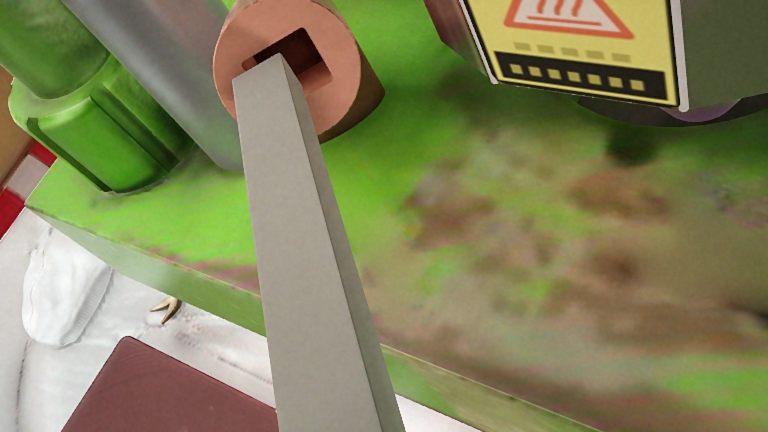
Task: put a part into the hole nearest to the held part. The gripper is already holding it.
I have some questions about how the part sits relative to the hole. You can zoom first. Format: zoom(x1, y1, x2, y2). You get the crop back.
zoom(140, 0, 390, 250)
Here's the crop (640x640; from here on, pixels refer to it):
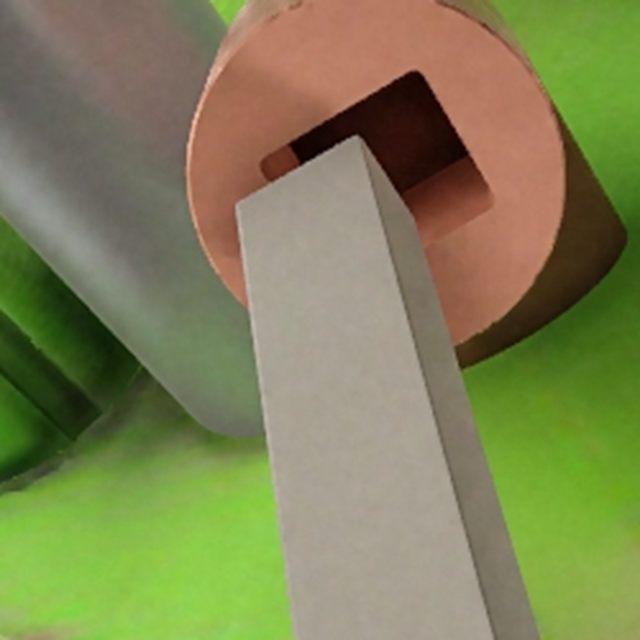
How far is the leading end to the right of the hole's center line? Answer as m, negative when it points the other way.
-0.0057
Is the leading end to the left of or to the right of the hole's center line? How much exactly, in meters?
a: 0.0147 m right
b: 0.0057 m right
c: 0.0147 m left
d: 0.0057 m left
d
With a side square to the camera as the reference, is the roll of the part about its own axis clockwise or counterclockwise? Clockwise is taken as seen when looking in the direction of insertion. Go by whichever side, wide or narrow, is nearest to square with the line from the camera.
counterclockwise
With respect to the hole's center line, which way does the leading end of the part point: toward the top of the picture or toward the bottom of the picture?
up
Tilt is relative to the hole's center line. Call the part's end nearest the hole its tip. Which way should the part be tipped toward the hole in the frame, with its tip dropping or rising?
dropping
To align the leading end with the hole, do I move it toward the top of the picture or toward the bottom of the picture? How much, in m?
up, 0.0023 m
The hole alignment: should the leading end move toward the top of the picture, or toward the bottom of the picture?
up
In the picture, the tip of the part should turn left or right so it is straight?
right
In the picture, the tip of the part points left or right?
left
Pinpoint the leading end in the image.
[325, 211]
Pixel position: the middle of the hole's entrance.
[379, 183]
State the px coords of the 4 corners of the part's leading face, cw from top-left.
[232, 202], [357, 129], [416, 220], [295, 290]
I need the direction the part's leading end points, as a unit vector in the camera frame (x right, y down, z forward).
[-0.22, -0.58, 0.79]
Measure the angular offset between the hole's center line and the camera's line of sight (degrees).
13.1 deg
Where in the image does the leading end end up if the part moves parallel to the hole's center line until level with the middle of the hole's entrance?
[325, 206]
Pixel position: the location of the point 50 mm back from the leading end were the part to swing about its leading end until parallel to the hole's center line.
[320, 363]
